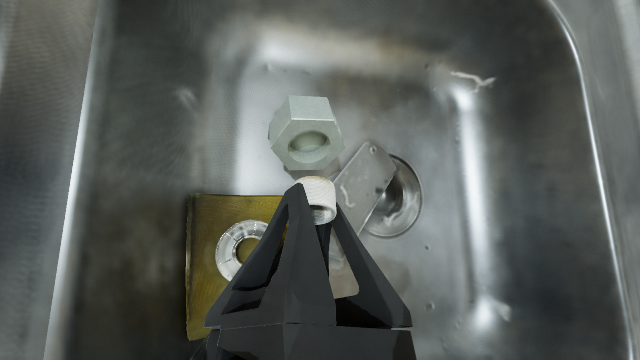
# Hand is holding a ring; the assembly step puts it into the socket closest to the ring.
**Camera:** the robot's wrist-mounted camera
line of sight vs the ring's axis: 54.7°
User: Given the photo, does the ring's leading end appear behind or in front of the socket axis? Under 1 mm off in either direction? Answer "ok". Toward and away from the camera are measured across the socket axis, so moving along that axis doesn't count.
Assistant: behind
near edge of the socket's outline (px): [306, 130]
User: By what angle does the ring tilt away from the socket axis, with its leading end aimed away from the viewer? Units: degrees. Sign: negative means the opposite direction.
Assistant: -0.4
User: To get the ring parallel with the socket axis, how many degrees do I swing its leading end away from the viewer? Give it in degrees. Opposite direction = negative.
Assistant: 0.4
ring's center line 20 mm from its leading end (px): [312, 214]
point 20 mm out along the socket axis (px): [313, 167]
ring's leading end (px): [313, 188]
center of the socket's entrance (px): [309, 147]
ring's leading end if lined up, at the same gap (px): [315, 180]
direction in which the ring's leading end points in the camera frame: [0.00, -0.79, 0.61]
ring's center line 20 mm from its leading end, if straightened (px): [317, 214]
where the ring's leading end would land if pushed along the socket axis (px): [307, 156]
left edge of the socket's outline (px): [287, 151]
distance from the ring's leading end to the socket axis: 9 mm
